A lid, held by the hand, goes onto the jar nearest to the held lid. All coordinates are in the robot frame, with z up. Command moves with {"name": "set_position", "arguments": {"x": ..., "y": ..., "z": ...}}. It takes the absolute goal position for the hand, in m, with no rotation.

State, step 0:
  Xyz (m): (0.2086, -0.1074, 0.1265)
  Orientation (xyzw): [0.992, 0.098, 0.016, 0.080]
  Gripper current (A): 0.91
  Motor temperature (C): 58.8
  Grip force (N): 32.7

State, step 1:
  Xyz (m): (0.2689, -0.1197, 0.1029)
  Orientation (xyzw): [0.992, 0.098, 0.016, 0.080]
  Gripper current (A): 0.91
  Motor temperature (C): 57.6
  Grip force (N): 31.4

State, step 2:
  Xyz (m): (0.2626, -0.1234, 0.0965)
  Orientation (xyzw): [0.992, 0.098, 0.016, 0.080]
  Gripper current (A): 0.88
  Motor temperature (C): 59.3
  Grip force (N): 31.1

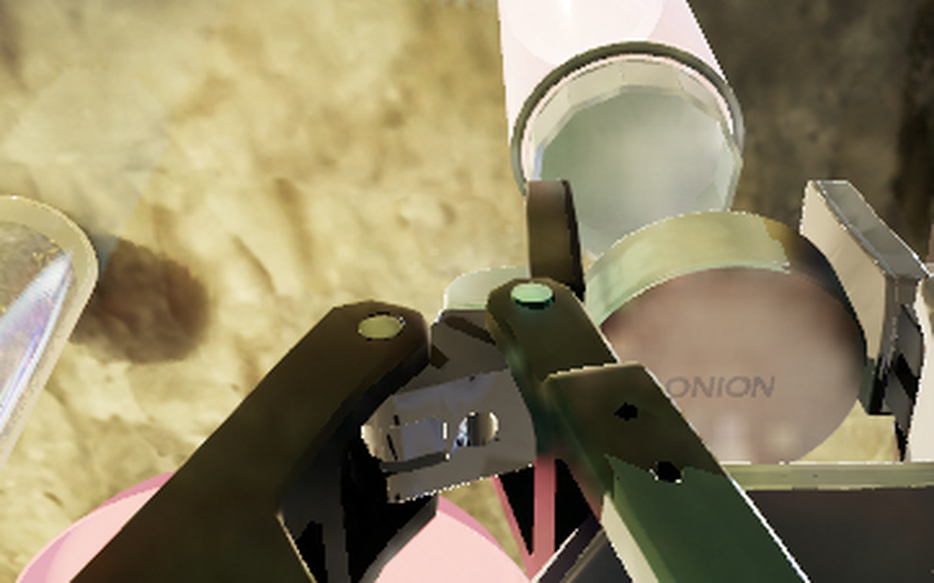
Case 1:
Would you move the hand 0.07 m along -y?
{"name": "set_position", "arguments": {"x": 0.2626, "y": -0.1934, "z": 0.0965}}

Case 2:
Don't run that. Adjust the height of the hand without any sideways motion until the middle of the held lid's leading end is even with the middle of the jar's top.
{"name": "set_position", "arguments": {"x": 0.2626, "y": -0.1234, "z": 0.0665}}

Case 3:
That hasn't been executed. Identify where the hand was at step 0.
(0.2086, -0.1074, 0.1265)
